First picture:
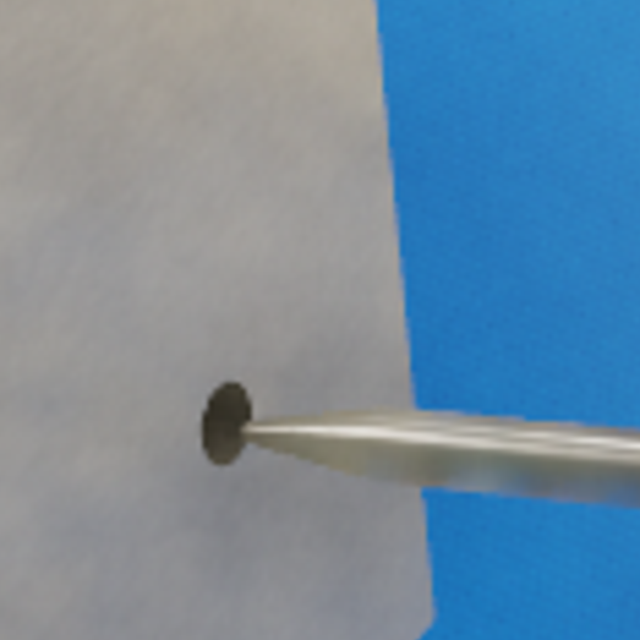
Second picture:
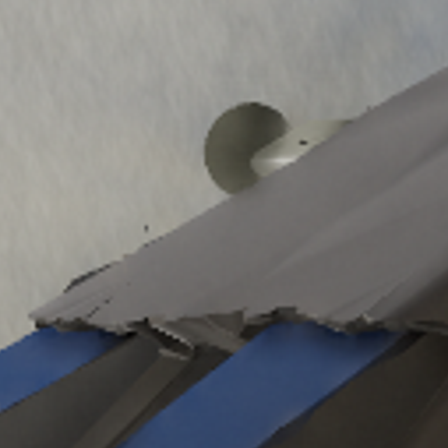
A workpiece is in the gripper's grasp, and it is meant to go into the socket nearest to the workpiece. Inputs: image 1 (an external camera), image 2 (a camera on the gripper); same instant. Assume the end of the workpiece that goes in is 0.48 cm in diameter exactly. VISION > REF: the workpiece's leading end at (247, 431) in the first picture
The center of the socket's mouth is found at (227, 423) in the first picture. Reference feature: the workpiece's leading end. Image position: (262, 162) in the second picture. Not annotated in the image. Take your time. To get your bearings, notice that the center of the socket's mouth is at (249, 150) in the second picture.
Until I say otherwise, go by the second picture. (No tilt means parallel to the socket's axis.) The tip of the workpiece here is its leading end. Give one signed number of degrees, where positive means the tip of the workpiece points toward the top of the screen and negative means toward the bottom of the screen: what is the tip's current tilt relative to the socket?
-11
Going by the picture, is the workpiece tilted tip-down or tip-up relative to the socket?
tip-down
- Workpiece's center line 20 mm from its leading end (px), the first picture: (550, 461)
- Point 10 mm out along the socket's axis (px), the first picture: (358, 443)
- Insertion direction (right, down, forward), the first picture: [-0.88, -0.10, 0.47]
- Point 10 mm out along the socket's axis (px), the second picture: (305, 186)
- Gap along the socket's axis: 2 mm
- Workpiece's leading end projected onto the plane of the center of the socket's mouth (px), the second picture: (252, 156)
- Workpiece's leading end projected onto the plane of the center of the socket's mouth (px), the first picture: (224, 428)
